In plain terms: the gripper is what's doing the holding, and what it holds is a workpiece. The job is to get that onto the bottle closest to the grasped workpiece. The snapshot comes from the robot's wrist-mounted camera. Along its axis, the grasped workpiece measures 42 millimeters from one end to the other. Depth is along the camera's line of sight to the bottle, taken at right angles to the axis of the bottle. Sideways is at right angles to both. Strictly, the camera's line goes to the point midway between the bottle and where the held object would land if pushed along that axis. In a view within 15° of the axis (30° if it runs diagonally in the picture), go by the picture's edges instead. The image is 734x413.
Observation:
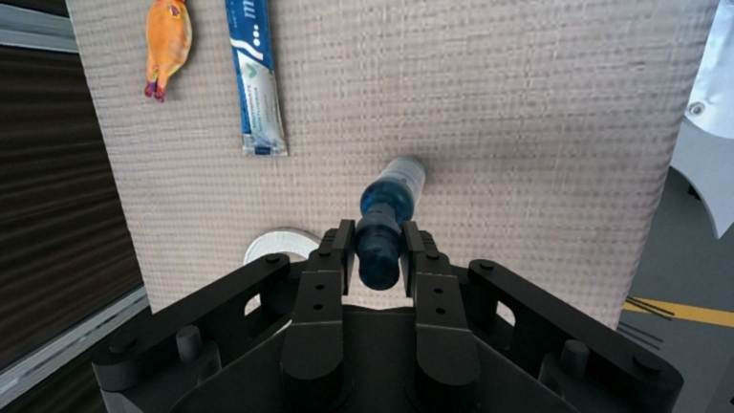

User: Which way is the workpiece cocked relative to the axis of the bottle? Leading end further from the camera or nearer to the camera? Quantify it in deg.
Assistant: Further, 6°
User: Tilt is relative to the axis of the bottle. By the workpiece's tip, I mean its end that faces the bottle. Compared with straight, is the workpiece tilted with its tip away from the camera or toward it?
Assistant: It's tilted with its tip away from the camera.
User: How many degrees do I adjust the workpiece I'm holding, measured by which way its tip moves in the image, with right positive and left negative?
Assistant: 11°
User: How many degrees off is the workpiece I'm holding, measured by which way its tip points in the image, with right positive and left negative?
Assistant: -11°
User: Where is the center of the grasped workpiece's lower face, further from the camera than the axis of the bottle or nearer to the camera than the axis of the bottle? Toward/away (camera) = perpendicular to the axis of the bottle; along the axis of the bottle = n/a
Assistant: Nearer
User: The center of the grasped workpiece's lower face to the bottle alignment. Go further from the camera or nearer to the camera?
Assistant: Further
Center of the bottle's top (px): (375, 225)
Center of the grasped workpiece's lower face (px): (377, 233)
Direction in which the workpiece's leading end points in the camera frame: [0.04, -0.32, 0.95]
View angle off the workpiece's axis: 23°
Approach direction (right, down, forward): [0.25, -0.31, 0.92]
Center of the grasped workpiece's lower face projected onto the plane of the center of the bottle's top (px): (384, 221)
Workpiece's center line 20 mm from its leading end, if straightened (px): (368, 249)
